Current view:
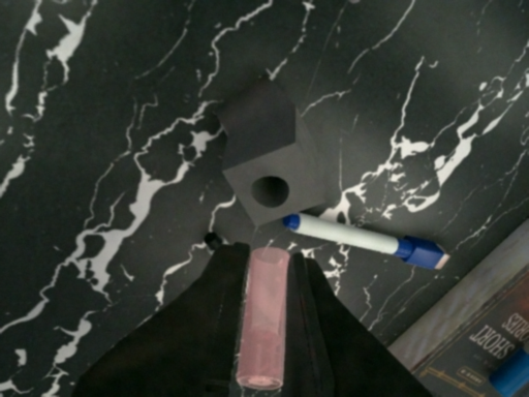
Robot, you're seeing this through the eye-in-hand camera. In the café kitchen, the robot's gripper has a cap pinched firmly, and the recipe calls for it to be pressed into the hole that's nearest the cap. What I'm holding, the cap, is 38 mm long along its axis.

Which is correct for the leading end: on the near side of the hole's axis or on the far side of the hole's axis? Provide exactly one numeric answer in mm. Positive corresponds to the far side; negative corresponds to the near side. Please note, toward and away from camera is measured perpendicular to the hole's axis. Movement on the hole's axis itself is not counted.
0.2
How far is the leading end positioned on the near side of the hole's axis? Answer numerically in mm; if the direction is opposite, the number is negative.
-0.2
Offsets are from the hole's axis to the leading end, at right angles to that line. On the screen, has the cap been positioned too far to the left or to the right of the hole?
It has been positioned too far to the right.
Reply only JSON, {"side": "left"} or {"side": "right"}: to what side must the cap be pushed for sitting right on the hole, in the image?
{"side": "left"}
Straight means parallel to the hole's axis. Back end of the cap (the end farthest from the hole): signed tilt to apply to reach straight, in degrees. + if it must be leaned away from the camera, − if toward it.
-21.7°
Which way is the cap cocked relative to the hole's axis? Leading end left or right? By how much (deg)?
right, 1.1 degrees
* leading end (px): (271, 255)
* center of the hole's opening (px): (270, 191)
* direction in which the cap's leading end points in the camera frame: [0.08, -0.84, 0.54]
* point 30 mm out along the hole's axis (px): (266, 247)
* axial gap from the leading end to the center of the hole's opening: 33.5 mm
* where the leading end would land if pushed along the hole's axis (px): (275, 192)
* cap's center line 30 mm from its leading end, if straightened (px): (266, 331)
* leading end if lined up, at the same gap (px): (265, 254)
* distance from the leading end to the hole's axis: 1.7 mm
